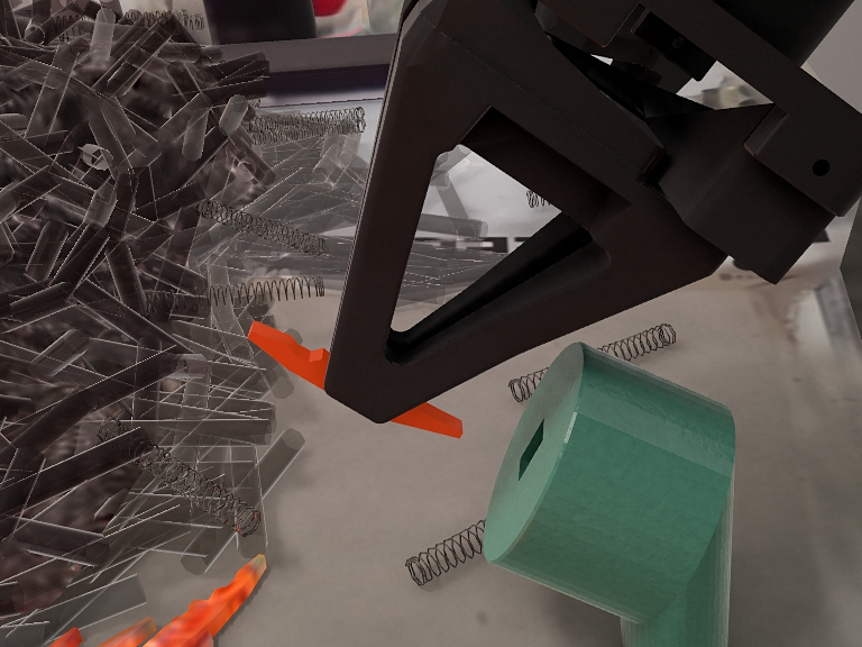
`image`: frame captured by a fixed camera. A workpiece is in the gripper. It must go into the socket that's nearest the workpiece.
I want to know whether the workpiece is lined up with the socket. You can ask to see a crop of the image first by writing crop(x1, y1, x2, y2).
crop(330, 350, 540, 560)
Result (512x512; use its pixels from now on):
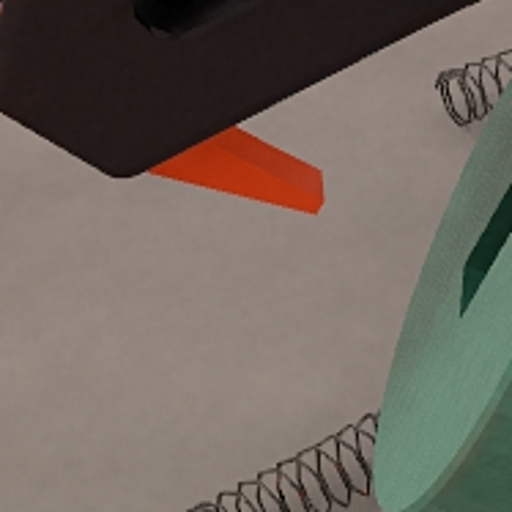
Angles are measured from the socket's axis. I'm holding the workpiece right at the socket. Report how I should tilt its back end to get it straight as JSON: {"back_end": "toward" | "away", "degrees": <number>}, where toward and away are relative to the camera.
{"back_end": "away", "degrees": 8}
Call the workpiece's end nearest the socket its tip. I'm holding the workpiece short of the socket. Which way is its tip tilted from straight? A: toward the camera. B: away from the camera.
B
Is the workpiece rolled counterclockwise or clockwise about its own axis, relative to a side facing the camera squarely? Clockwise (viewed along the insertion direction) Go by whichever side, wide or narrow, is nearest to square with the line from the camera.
clockwise
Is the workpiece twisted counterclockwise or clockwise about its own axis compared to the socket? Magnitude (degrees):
counterclockwise, 8°
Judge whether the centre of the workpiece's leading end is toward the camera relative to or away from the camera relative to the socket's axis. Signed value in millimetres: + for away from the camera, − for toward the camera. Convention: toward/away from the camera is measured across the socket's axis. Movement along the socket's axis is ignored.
5
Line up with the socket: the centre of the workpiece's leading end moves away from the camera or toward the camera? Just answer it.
toward
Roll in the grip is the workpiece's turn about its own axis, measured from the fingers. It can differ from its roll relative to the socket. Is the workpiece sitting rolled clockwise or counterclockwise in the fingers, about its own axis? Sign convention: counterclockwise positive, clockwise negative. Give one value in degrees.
1
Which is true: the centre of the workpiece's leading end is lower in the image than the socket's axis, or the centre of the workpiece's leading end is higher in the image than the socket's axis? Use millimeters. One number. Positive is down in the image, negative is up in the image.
2
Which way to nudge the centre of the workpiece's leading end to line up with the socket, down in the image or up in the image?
up
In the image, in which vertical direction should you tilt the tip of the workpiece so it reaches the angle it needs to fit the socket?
Up
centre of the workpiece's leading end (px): (318, 194)
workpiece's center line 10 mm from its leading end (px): (216, 143)
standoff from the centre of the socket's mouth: 14 mm
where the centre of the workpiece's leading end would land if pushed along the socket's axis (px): (470, 258)
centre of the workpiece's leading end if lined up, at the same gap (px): (335, 176)
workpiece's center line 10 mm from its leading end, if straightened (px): (210, 149)
